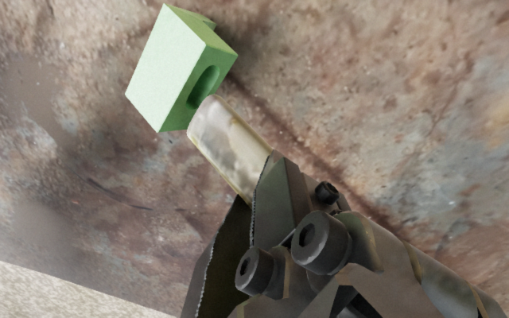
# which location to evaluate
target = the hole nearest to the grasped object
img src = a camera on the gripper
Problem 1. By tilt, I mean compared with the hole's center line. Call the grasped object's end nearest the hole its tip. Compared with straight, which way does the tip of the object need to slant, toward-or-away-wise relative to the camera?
Toward the camera
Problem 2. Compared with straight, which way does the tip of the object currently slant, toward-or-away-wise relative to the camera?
Away from the camera
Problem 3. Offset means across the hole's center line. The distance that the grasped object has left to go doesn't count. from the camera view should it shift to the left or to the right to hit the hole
to the right
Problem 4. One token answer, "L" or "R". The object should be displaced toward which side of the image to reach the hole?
R
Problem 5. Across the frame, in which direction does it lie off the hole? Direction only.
left
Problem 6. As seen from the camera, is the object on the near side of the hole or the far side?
near
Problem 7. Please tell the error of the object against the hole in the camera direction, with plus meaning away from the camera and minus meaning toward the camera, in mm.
-3.7 mm
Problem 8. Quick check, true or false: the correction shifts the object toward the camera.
False
